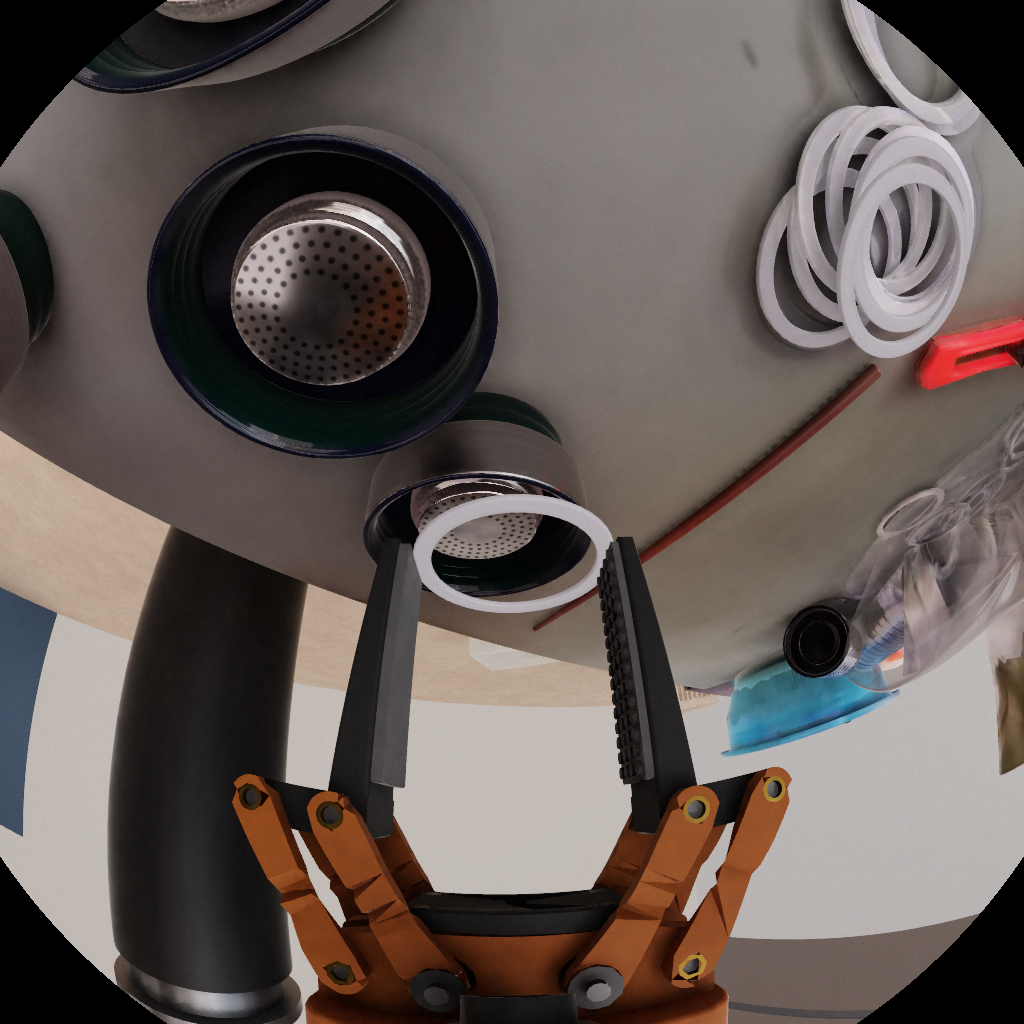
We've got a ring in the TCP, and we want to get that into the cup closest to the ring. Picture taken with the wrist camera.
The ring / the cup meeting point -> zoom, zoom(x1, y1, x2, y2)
zoom(250, 250, 820, 820)
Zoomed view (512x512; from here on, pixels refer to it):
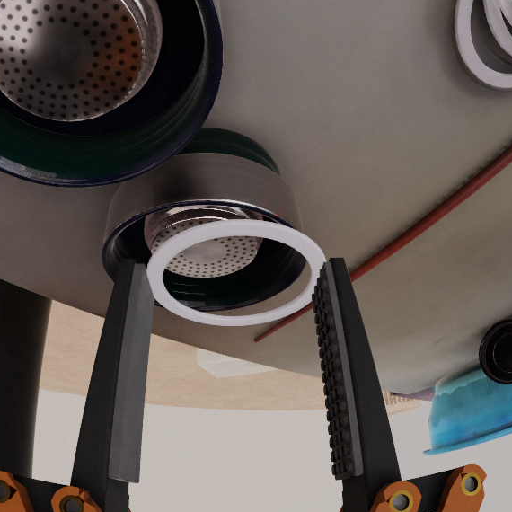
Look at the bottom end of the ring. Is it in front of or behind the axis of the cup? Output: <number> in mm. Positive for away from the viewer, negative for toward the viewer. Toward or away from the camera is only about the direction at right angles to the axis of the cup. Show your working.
Leading end at (237, 280), cup at (204, 269)
Gap along the axis ≈ 4.2 mm
Pushed straight in, it lands at (236, 268)
Its miss has a component of 0.7 px away from the viewer
Scale that way ≈ 1.55 px/mm
Offset = 0.7 / 1.55 = 0.5 mm
Answer: +0.5
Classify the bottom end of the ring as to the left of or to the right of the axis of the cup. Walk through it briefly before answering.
Leading end at (237, 280), cup at (204, 269)
Gap along the axis ≈ 4.2 mm
Pushed straight in, it lands at (236, 268)
Its miss has a component of 31.9 px to the right
Scale that way ≈ 3.03 px/mm
Offset = 31.9 / 3.03 = 10.5 mm
Answer: right
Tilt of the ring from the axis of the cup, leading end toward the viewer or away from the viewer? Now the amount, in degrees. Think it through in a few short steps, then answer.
Leading end at (237, 280)
10 mm back along its center line: (238, 306)
If it were straight, that would be at (239, 307)
The difference has a component of 1.1 px toward the viewer
At about 1.35 px/mm, that's 1.1 / 1.35 = 0.8 mm
Its tail end leans asin(0.8 / 10) = 5° that way, so its leading end points away from the viewer
Answer: away, 5°
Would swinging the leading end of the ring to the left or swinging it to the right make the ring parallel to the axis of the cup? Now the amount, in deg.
left, 1°
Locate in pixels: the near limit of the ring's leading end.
(238, 218)
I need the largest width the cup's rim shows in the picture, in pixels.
195 px
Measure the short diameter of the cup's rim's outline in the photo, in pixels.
104 px
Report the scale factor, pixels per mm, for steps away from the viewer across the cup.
1.6
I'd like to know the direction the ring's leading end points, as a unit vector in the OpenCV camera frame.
[-0.03, -0.76, 0.65]
